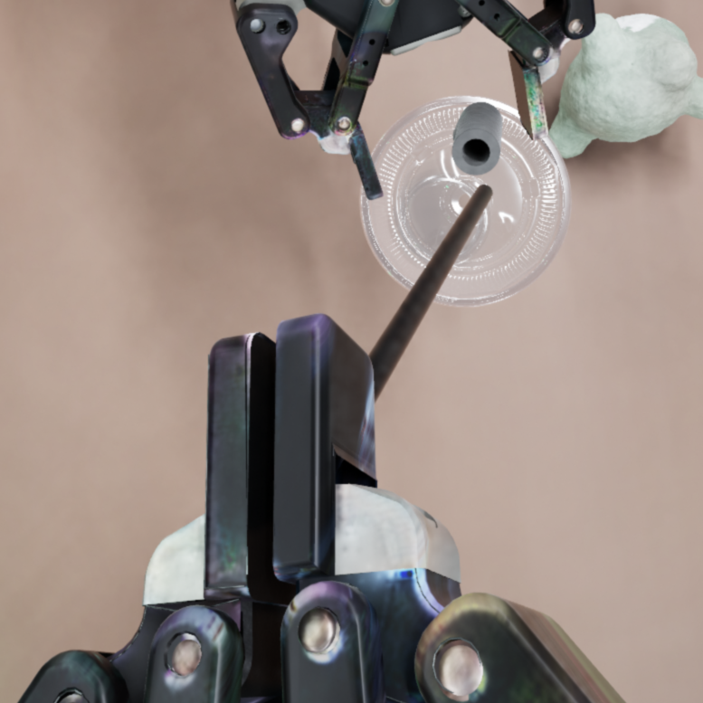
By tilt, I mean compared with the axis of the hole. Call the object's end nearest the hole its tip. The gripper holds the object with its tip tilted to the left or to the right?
The tip is tilted to the right.

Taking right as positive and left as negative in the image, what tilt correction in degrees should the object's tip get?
-6.8°

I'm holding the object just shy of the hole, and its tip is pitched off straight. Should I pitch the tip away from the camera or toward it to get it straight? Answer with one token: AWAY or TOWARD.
TOWARD

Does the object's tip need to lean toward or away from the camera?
It needs to lean toward the camera.

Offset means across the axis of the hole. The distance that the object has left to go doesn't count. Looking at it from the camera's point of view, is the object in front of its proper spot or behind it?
front

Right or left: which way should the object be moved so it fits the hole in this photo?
left
